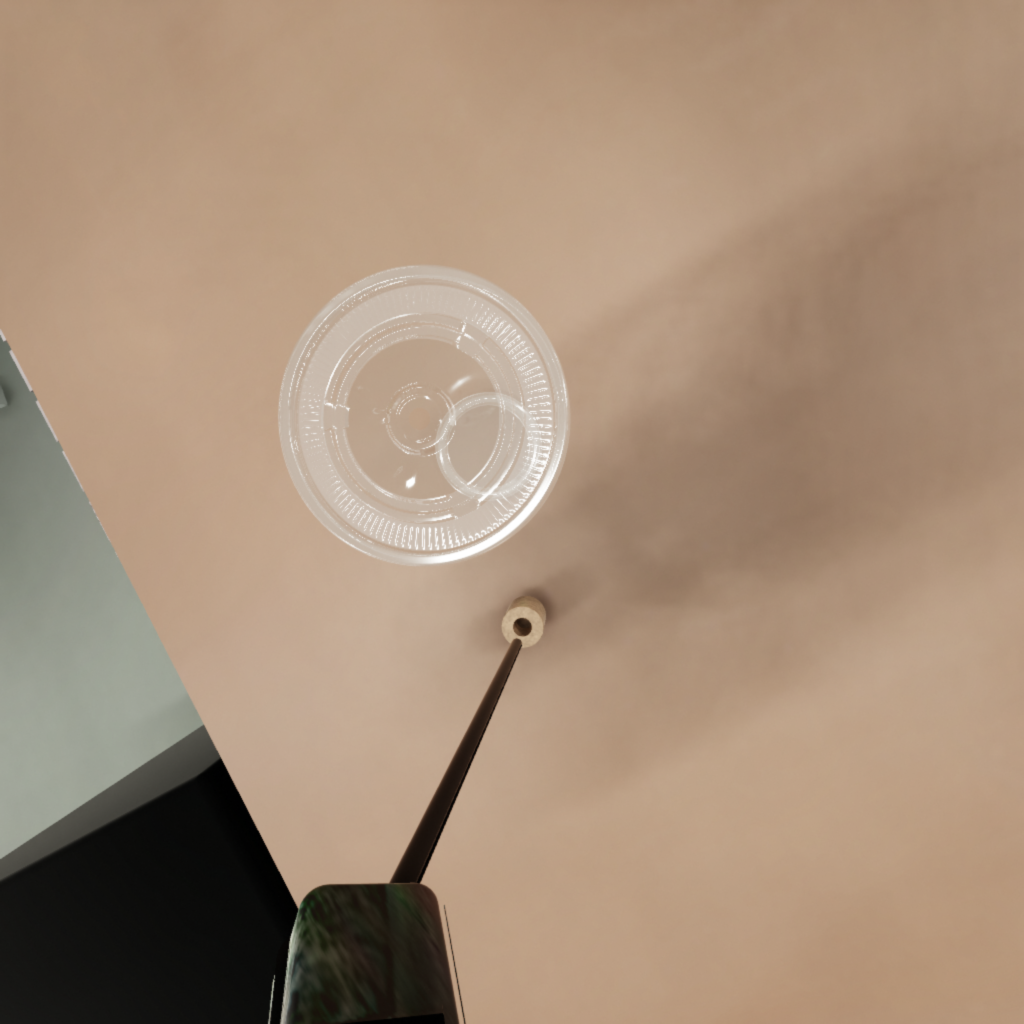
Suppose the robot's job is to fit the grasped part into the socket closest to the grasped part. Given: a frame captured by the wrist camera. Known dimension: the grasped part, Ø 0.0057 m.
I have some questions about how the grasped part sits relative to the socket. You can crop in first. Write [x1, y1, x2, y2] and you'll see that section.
[480, 590, 580, 690]
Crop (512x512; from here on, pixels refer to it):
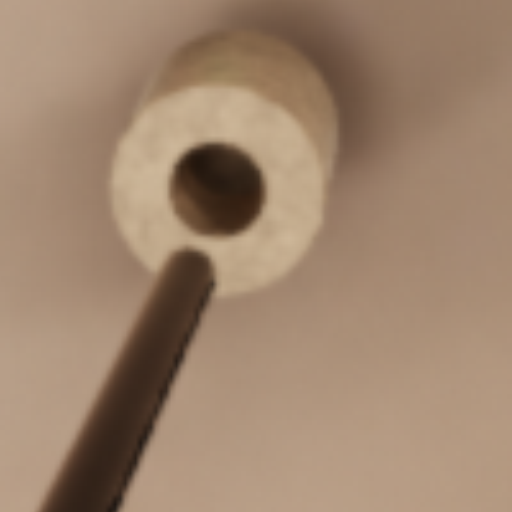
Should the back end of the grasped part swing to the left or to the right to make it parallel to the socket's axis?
Right
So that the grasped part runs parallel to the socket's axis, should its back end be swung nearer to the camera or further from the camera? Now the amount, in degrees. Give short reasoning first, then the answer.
If it were straight, the grasped part would be seen about 19° from end-on
It's seen about 19° from end-on
Its back end leans 19 - 19 = 0°
So: 0 degrees
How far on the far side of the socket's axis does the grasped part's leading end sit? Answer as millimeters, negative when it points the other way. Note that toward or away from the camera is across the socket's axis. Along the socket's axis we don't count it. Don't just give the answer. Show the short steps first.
Leading end at (189,275), socket at (216,190)
Gap along the axis ≈ 24.6 mm
Pushed straight in, it lands at (213,204)
Its miss has a component of 14.9 px further from the camera
Scale that way ≈ 8.64 px/mm
Offset = 14.9 / 8.64 = 1.7 mm
So: 1.7
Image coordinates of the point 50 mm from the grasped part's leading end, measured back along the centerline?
(106,452)
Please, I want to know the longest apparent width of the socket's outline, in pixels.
99 px
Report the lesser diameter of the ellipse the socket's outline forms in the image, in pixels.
94 px
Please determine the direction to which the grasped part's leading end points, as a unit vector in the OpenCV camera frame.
[0.15, -0.04, 0.99]
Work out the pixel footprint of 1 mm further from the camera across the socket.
8.6
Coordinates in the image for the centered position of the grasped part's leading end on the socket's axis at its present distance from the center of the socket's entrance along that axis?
(193,259)
